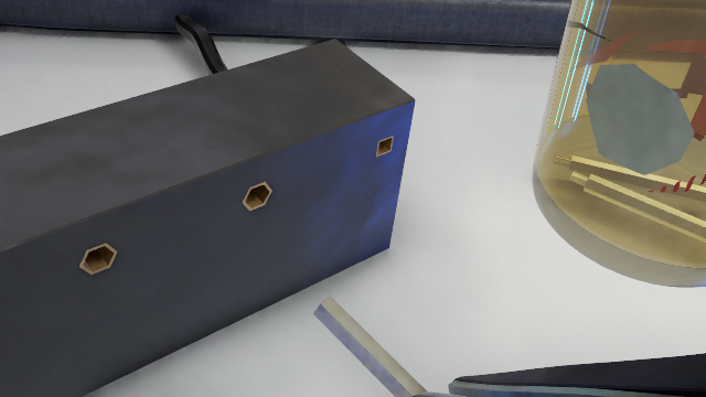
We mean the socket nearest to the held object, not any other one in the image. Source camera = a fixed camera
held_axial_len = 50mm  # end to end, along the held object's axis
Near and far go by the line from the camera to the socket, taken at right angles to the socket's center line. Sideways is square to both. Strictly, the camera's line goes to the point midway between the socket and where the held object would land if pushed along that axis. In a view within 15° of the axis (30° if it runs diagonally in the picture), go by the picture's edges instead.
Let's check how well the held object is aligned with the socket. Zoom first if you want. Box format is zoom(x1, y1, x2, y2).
zoom(110, 67, 440, 397)
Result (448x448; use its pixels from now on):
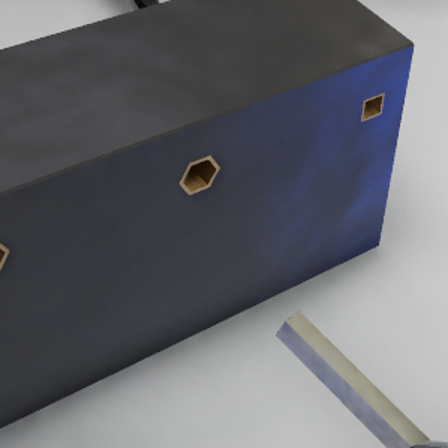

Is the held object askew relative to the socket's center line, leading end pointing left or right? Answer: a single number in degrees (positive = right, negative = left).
-3

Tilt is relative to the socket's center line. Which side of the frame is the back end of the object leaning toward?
Right

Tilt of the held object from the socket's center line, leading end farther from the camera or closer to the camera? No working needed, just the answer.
closer

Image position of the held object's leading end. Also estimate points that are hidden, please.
[289, 325]

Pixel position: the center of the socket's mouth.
[199, 175]

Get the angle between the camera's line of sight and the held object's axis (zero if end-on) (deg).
73 deg

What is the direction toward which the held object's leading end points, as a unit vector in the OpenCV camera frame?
[-0.69, -0.63, 0.36]

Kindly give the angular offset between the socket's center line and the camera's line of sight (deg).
50 deg

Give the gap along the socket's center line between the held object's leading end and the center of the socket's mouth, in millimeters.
30.7 mm

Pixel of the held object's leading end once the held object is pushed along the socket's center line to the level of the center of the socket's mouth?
[176, 199]

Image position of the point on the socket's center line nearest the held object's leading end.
[315, 297]

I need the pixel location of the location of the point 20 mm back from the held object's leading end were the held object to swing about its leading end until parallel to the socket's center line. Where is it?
[377, 423]
